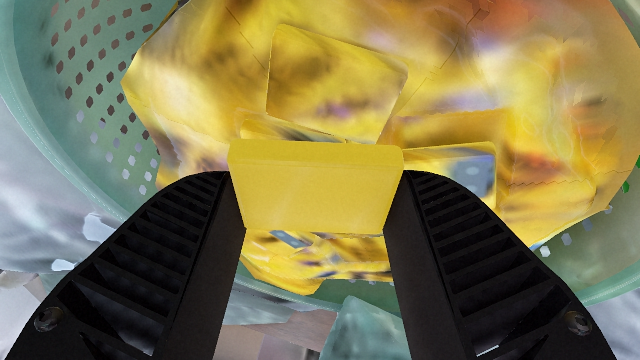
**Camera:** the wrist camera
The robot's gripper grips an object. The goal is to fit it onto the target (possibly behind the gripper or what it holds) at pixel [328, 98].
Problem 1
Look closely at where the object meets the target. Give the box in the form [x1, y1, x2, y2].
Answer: [200, 0, 540, 340]
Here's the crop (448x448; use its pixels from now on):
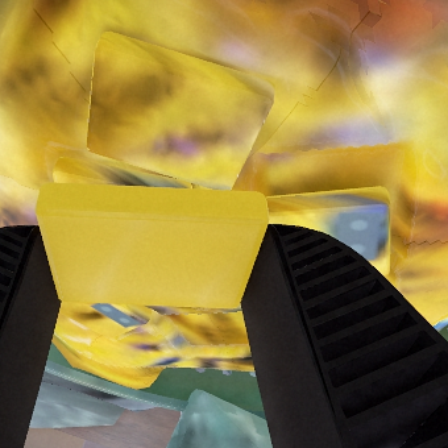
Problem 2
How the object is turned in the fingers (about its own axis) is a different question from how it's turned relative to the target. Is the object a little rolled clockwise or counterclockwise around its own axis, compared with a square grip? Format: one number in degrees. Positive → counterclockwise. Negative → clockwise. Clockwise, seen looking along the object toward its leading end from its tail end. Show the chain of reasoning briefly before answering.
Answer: Across its leading end, its midline runs from (52, 234) to (250, 243)
Square in the fingers, that would run from (52, 235) to (251, 241)
So it's rolled about 2° clockwise
Answer: -2
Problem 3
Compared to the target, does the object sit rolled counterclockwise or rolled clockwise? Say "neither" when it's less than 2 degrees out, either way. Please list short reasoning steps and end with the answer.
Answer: Across its leading end, its midline runs from (52, 234) to (250, 243)
Matched to the target, that would run from (50, 224) to (246, 252)
So it's rolled about 9° counterclockwise
Answer: counterclockwise
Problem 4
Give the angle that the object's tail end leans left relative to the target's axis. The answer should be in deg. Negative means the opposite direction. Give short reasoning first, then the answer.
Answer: Leading end at (151, 238)
10 mm back along its center line: (149, 281)
If it were straight, that would be at (139, 279)
The difference has a component of 9.9 px right
At about 5.31 px/mm, that's 9.9 / 5.31 = 1.9 mm
Its tail end leans asin(1.9 / 10) = 11° that way, so its leading end points left
Answer: -11
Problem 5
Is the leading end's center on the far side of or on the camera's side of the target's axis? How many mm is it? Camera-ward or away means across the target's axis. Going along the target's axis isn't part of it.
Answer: far side, 2.3 mm
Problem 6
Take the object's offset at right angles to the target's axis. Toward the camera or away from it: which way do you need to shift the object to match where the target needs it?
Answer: Toward
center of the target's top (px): (169, 129)
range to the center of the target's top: 11.3 cm
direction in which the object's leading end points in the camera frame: [0.03, -0.80, 0.61]
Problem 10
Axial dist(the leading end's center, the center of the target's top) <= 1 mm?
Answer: no
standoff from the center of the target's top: 30.4 mm
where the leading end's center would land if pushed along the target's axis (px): (180, 140)
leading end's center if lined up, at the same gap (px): (137, 227)
